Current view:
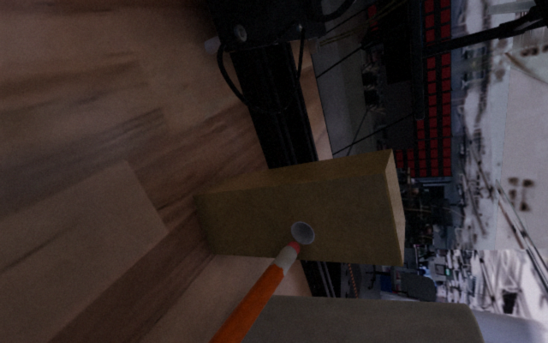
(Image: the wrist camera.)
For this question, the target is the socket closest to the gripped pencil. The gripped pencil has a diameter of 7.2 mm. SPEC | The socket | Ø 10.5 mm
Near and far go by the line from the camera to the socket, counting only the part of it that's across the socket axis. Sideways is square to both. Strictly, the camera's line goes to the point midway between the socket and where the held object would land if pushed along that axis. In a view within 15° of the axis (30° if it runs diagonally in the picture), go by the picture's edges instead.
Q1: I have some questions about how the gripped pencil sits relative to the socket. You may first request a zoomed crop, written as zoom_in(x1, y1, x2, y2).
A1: zoom_in(250, 210, 350, 310)
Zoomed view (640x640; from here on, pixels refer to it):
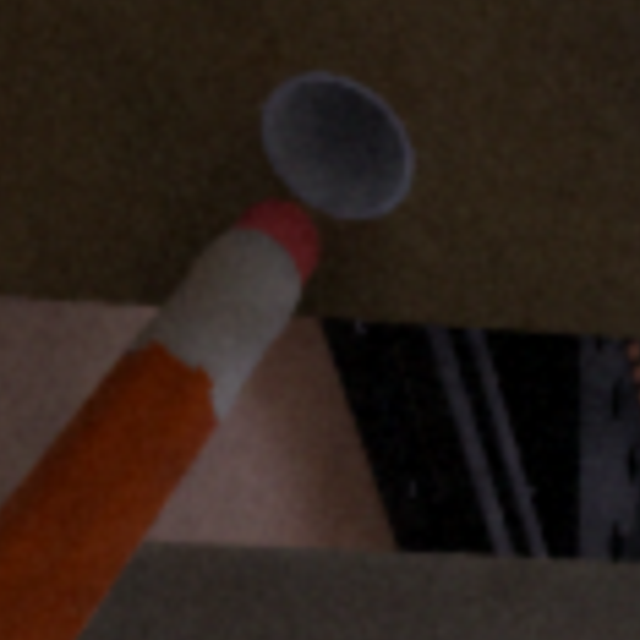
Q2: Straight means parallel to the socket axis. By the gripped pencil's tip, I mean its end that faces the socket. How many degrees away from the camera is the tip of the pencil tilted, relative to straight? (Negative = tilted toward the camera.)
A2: 3°
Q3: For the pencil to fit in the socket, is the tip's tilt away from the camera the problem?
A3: Yes
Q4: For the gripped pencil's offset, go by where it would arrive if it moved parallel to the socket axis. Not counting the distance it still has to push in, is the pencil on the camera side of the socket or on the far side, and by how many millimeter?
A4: On the far side, 6.2 mm.
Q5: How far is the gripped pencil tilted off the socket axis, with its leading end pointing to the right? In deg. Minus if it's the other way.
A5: 0
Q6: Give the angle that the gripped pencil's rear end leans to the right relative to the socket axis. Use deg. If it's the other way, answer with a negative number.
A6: 0
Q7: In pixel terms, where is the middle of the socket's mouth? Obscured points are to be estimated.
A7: (335, 146)
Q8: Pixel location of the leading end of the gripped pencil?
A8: (284, 231)
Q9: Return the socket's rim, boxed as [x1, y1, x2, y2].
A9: [269, 80, 404, 211]
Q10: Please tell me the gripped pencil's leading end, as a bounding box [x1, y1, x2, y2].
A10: [245, 192, 324, 270]
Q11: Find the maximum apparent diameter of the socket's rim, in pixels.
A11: 151
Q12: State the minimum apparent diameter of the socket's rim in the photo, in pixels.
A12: 114
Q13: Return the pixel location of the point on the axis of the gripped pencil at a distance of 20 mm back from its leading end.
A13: (160, 403)
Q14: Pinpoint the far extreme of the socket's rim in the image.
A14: (302, 191)
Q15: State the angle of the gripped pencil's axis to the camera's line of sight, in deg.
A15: 39
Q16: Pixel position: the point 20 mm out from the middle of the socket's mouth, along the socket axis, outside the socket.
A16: (213, 311)
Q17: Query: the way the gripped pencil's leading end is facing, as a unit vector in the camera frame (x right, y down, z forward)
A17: [0.45, -0.26, 0.85]
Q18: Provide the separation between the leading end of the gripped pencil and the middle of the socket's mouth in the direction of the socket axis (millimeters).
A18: 3.5
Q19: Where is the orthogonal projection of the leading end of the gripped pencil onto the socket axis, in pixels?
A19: (316, 171)
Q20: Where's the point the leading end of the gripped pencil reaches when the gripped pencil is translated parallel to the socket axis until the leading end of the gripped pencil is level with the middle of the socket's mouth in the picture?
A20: (303, 205)
